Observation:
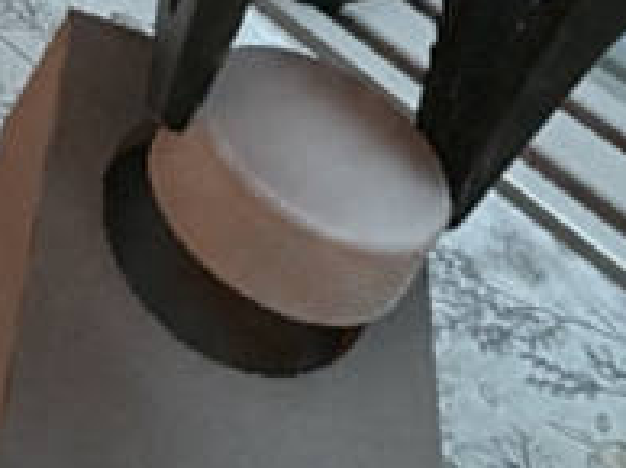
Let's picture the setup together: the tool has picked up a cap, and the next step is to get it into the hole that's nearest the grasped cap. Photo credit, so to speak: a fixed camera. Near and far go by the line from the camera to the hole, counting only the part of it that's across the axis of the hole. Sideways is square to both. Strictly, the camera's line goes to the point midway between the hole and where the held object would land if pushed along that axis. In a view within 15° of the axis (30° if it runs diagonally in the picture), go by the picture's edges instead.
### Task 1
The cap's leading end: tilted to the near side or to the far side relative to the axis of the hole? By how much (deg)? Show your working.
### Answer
Leading end at (278, 209)
10 mm back along its center line: (311, 159)
If it were straight, that would be at (312, 171)
The difference has a component of 10.2 px to the far side
At about 5.25 px/mm, that's 10.2 / 5.25 = 1.9 mm
Its back end leans asin(1.9 / 10) = 11° that way, so its leading end points to the near side
Final answer: near side, 11°
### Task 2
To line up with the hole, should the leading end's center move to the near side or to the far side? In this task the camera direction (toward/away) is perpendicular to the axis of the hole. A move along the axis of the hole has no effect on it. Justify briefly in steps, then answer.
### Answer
Leading end at (278, 209), hole at (241, 232)
Gap along the axis ≈ 4.4 mm
Pushed straight in, it lands at (264, 225)
Its miss has a component of 20.2 px to the far side
Scale that way ≈ 5.35 px/mm
Offset = 20.2 / 5.35 = 3.8 mm
Final answer: near side
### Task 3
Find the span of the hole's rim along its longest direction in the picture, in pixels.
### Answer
310 px
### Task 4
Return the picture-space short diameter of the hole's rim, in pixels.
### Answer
228 px
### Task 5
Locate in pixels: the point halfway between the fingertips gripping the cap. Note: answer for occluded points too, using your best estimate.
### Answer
(296, 173)
